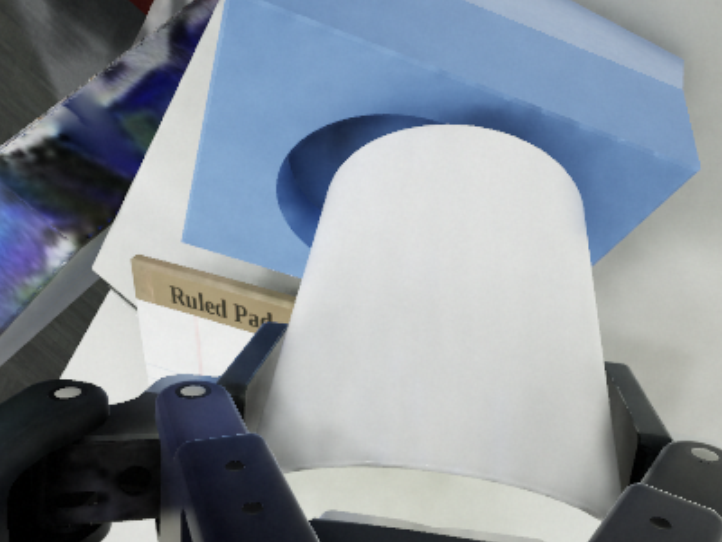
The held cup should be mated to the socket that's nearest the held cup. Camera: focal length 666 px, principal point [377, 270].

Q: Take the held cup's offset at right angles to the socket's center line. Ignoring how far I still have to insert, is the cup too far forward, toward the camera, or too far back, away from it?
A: It's too far forward.
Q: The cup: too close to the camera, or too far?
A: Too close
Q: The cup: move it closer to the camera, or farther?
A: Farther
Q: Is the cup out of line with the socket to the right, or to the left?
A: right
